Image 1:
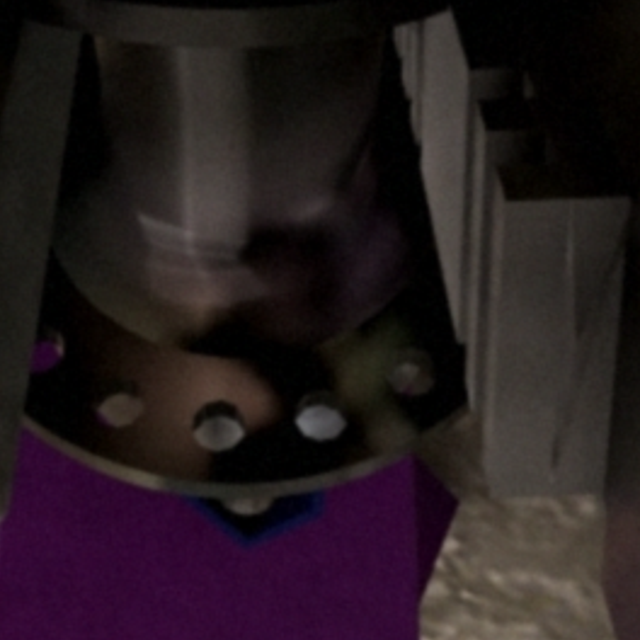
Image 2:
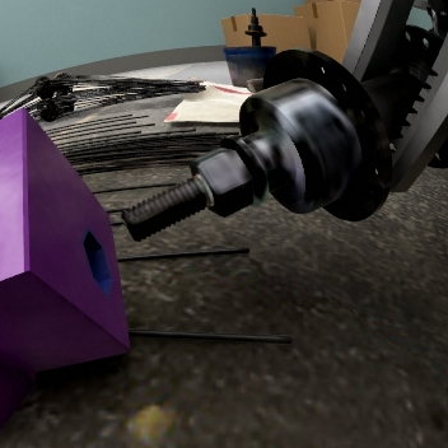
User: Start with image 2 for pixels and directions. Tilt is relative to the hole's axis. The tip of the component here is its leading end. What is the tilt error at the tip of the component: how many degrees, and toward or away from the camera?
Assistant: 13° toward the camera
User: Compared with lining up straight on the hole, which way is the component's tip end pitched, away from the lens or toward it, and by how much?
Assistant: Toward the lens, 13°
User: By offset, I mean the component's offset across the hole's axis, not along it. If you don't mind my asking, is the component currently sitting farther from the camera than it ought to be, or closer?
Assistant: closer
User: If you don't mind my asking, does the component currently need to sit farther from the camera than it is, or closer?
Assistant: farther
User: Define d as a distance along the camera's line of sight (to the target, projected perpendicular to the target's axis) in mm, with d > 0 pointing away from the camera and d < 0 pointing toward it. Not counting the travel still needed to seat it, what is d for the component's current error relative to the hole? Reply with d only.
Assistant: -2
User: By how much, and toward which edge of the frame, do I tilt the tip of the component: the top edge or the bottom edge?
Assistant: 9° toward the top edge
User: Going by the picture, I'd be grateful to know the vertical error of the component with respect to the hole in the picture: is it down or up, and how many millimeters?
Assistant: Up, 5 mm
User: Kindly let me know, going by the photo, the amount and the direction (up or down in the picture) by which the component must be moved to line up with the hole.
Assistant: Down, 5 mm
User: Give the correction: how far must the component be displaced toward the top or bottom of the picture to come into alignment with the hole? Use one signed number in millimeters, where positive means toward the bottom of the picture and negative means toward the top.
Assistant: +5 mm
